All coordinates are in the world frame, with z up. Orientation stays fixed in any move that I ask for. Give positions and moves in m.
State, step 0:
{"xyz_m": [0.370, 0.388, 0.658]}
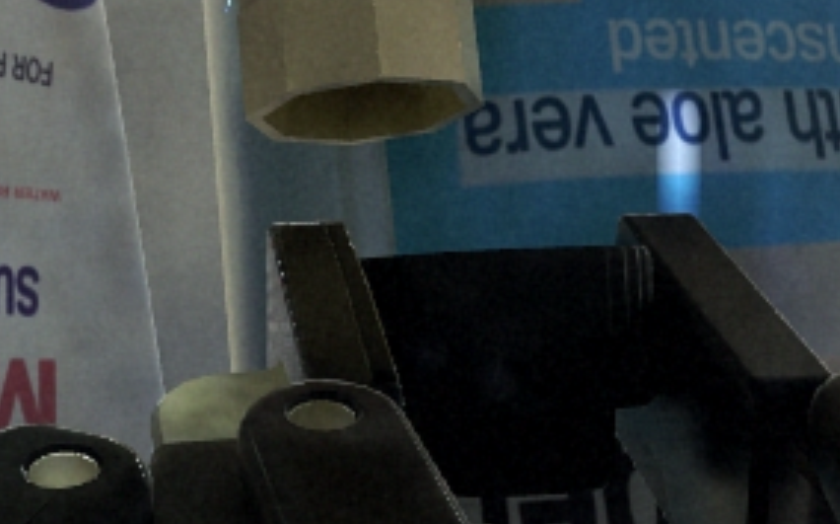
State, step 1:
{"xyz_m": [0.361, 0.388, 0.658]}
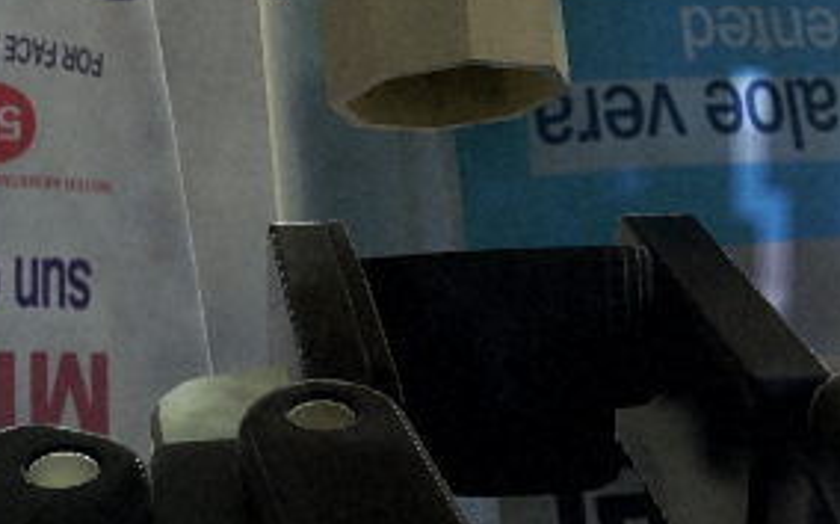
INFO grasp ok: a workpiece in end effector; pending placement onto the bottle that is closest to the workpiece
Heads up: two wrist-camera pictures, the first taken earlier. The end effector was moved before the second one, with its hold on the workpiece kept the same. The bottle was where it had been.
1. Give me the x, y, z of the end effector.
[0.361, 0.388, 0.658]
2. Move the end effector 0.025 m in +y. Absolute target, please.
[0.361, 0.413, 0.658]
